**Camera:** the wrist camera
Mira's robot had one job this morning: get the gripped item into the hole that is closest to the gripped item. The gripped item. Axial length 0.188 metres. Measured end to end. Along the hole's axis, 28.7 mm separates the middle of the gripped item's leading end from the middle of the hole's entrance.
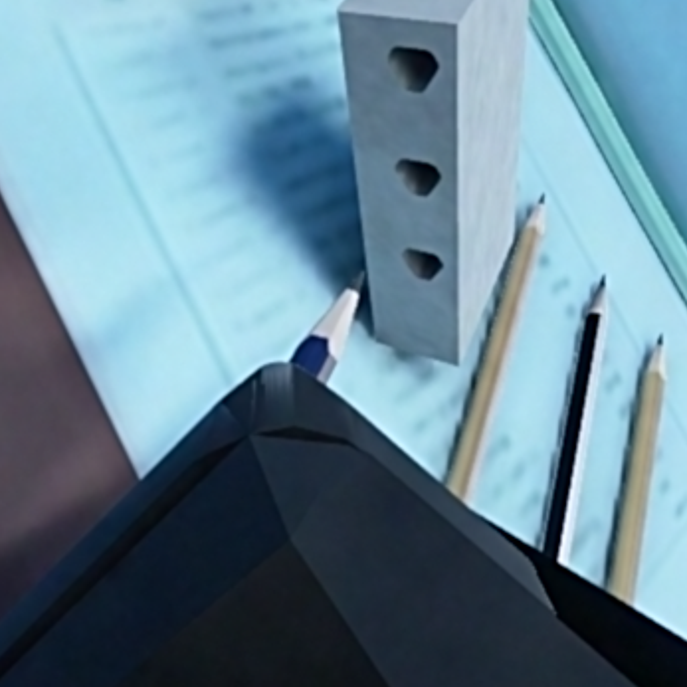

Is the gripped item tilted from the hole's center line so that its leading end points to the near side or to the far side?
Far side

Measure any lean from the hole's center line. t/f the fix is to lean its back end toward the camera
false

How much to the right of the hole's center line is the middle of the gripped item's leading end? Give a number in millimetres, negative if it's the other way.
0

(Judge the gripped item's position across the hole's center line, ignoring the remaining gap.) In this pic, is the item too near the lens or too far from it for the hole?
Too near

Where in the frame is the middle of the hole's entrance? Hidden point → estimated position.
(418, 176)

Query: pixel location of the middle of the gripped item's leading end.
(363, 271)

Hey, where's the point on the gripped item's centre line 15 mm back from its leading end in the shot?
(330, 332)

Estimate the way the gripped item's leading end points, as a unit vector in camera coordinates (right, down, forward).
[0.40, -0.64, 0.66]

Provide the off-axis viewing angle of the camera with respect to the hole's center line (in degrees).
44

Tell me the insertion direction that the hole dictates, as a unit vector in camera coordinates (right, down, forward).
[0.44, -0.66, 0.61]

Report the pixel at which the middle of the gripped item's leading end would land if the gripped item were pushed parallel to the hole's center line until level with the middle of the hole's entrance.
(421, 171)
